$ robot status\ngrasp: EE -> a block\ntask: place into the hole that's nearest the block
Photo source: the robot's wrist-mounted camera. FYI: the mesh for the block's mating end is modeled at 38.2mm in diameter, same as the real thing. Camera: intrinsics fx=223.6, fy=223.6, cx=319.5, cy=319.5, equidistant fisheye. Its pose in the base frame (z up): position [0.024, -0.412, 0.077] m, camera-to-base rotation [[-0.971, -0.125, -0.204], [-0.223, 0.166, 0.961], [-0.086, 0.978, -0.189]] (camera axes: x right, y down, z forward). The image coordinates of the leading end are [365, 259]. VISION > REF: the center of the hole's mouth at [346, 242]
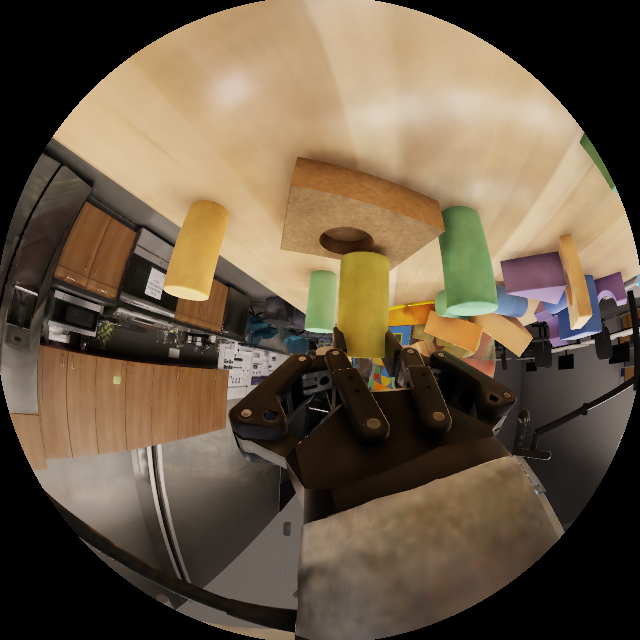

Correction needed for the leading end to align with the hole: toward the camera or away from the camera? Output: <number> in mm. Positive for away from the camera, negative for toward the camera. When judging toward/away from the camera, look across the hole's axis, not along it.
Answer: -17
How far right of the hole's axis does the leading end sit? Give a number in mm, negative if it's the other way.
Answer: 14
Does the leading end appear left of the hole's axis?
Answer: no
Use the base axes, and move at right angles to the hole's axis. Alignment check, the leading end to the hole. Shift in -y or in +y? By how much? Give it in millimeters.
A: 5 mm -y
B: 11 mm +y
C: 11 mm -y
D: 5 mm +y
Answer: C
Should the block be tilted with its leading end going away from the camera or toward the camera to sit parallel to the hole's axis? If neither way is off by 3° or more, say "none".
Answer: away
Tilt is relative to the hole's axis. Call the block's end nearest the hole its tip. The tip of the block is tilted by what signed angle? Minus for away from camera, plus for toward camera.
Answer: +8°
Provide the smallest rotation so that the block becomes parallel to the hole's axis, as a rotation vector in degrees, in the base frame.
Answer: [7, 3, 0]
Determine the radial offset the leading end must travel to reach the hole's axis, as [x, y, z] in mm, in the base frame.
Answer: [19.4, -11.0, 0.0]
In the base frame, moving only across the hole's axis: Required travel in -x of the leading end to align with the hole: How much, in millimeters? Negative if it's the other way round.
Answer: -19
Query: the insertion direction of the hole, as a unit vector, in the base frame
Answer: [0.00, 0.00, -1.00]
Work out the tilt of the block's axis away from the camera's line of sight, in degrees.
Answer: 71°
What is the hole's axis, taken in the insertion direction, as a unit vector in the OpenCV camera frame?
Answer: [0.09, -0.98, 0.19]
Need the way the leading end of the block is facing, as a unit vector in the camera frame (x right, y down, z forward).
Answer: [0.07, -1.00, 0.06]
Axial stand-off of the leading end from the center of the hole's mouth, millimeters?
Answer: 5 mm
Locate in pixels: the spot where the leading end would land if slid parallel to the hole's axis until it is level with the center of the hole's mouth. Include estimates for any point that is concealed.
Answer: [365, 254]
